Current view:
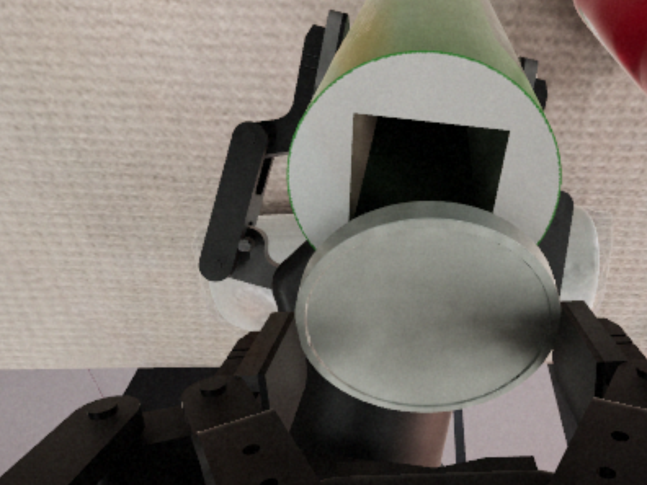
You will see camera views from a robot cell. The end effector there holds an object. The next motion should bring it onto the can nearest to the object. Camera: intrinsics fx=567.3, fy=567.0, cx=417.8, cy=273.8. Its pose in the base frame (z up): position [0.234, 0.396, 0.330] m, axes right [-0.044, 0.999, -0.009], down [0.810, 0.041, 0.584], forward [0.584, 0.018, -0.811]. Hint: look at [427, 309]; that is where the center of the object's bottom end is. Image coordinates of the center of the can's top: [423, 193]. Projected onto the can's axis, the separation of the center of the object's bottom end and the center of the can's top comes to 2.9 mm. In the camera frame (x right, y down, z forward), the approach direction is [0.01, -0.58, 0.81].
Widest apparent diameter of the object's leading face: 256 px
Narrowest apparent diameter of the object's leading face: 191 px
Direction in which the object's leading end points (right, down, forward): [0.00, -0.63, 0.78]
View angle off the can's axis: 27.6°
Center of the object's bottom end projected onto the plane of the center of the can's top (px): [427, 302]
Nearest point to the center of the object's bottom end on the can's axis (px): [423, 198]

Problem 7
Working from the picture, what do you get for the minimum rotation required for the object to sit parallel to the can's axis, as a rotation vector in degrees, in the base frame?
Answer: [1, -3, 0]

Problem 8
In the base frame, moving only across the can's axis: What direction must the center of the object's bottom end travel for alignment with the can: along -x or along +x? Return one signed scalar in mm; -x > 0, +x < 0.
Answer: 34

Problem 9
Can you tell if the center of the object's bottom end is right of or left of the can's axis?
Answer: Right

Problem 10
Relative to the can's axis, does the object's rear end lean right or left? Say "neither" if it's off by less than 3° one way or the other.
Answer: neither

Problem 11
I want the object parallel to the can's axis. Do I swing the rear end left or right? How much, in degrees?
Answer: Left, 0.8°

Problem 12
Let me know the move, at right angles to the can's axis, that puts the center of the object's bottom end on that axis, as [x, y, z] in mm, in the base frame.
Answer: [-33.8, -2.8, 0.0]

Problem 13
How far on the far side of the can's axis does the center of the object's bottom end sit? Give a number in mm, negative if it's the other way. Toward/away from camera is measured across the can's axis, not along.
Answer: 34

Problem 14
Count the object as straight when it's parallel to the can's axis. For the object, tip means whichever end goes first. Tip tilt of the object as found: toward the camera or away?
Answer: As found, the tip is tilted 3.0° toward the camera.

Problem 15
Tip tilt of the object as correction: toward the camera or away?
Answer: As correction, the tip should be tilted 3.0° away from the camera.
